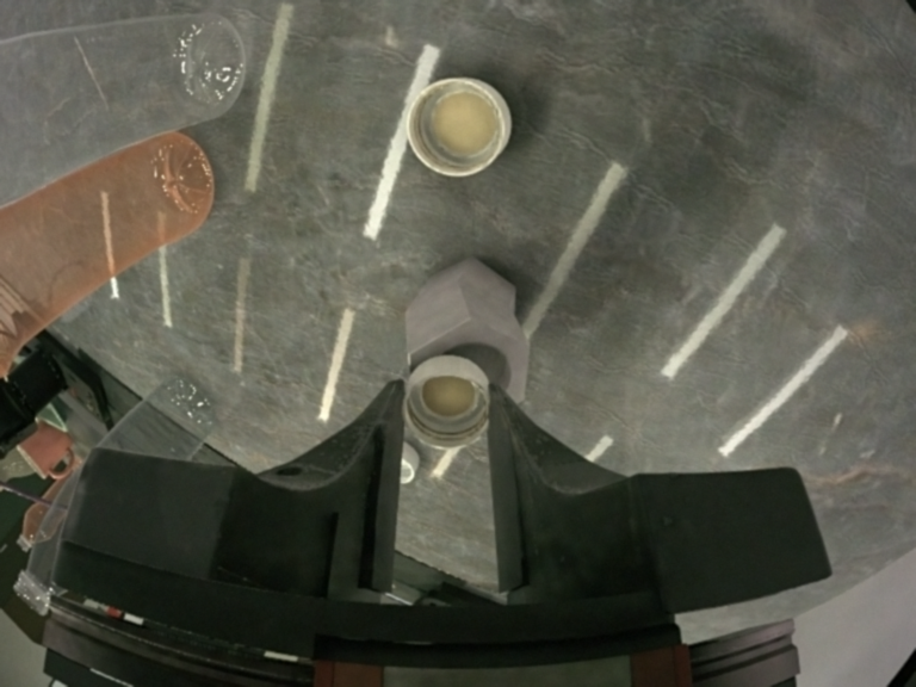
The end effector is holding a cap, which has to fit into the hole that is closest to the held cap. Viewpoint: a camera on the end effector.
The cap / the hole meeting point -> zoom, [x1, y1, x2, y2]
[350, 280, 550, 480]
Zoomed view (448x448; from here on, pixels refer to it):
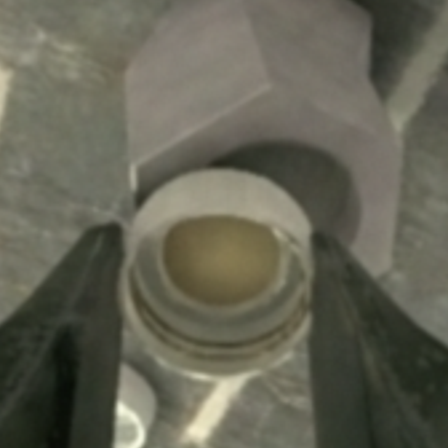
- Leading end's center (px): x=221, y=250
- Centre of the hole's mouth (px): x=269, y=222
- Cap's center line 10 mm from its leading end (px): x=220, y=284
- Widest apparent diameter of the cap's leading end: 185 px
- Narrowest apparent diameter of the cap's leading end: 160 px
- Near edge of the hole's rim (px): x=252, y=142
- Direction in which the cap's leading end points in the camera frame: [0.00, -0.40, 0.92]
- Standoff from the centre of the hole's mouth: 4.4 mm
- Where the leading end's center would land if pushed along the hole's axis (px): x=218, y=234
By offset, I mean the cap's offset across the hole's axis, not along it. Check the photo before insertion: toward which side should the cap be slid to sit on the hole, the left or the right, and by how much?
The right, 8.5 mm
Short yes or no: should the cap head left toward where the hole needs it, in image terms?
No
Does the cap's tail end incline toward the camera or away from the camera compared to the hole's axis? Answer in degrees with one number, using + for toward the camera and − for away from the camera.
8.1
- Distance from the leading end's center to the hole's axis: 8.5 mm
